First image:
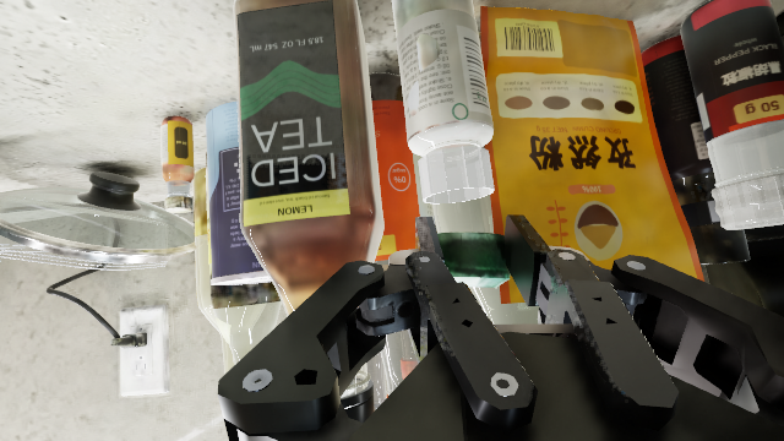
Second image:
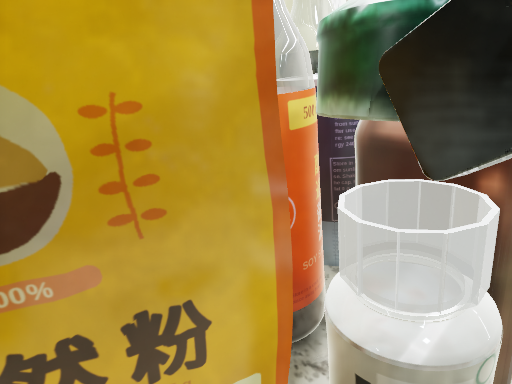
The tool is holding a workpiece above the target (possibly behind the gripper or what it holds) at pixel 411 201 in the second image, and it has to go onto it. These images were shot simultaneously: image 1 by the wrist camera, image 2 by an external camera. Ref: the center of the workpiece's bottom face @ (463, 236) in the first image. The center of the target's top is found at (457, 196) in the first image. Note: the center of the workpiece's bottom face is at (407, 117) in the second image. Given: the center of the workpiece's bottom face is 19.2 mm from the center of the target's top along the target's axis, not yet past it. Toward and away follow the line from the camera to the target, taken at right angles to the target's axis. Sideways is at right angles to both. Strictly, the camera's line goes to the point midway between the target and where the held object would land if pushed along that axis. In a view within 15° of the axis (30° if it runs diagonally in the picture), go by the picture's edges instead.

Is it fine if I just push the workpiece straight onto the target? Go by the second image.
Not yet. Tilt the workpiece's rear end 4 degrees to the left and 6 degrees toward the viewer, pivoting on its leading end. Shift the workpiece 1.6 mm to the right. Then guide it straight on.
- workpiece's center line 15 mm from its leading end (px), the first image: (464, 269)
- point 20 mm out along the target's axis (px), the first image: (463, 238)
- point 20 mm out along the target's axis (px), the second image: (415, 113)
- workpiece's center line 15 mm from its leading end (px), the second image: (415, 43)
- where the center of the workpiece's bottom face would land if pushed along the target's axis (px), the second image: (404, 200)
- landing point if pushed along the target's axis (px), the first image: (458, 196)
